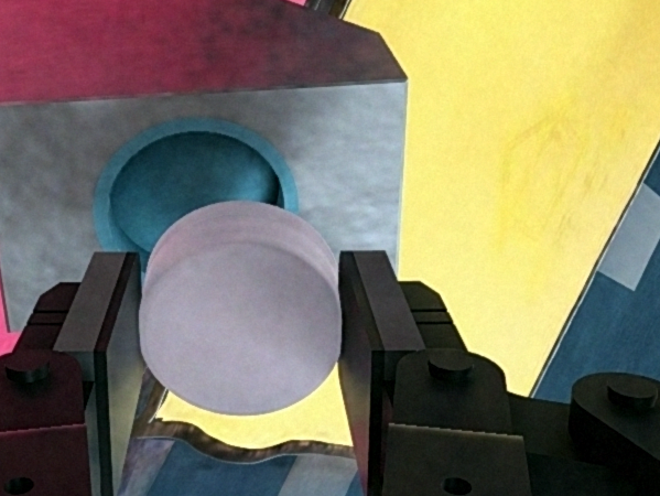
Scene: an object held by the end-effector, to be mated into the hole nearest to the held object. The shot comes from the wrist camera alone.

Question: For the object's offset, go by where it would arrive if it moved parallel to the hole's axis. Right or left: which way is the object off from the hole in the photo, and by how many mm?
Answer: Right, 6.5 mm
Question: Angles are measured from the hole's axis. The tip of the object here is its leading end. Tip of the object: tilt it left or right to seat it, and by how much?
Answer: Left by 7°
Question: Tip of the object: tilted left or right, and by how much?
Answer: Right by 7°
